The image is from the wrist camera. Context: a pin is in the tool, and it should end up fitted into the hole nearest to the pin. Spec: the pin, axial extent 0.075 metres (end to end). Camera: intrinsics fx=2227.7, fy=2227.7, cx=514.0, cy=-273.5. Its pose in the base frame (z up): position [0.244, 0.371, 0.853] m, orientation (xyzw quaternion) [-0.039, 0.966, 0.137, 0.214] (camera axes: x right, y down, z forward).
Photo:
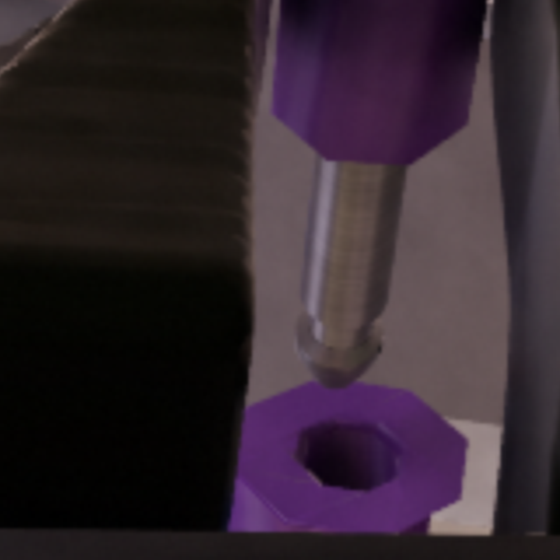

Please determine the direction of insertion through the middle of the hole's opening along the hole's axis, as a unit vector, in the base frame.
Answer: [0.11, 0.99, 0.02]

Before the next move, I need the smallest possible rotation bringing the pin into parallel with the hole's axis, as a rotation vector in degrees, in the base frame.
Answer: [17, -2, 9]

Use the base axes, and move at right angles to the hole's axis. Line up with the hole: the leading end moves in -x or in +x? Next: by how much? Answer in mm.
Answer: 2.5 mm -x

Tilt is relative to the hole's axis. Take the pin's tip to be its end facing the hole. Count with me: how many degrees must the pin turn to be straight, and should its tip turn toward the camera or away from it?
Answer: 19 degrees, toward the camera.
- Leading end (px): [334, 372]
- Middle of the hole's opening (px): [351, 454]
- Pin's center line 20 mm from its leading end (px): [352, 232]
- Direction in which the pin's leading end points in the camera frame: [-0.13, 0.78, 0.61]
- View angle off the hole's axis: 54°
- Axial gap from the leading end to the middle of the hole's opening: 8.3 mm
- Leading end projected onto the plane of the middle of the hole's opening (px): [325, 447]
